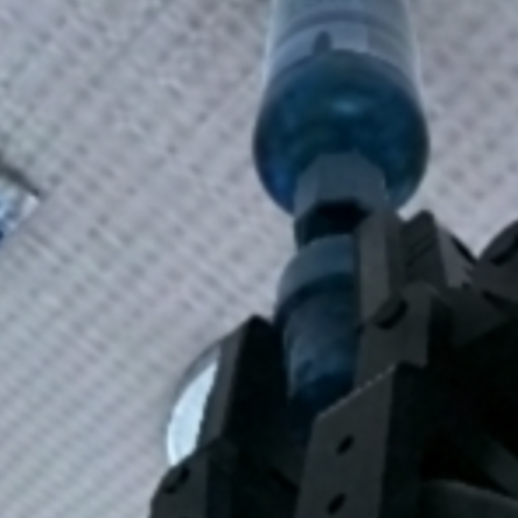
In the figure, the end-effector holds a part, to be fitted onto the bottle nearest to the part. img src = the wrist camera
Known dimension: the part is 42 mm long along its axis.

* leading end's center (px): (346, 292)
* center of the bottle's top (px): (341, 237)
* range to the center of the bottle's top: 20.5 cm
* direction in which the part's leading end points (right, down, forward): [0.04, -0.25, 0.97]
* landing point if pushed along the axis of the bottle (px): (346, 244)
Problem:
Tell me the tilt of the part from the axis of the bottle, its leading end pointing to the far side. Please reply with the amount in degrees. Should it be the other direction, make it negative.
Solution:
10
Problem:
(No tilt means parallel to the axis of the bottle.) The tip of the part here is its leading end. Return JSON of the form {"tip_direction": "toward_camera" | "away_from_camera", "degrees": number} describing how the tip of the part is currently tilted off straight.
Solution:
{"tip_direction": "away_from_camera", "degrees": 10}
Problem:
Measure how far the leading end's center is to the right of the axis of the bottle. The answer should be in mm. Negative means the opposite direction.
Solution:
0.9
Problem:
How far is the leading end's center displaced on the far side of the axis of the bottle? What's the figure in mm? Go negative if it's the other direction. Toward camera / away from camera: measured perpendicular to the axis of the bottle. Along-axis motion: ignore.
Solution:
1.6
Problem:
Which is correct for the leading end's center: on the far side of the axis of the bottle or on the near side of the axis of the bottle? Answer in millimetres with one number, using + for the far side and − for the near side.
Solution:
1.6
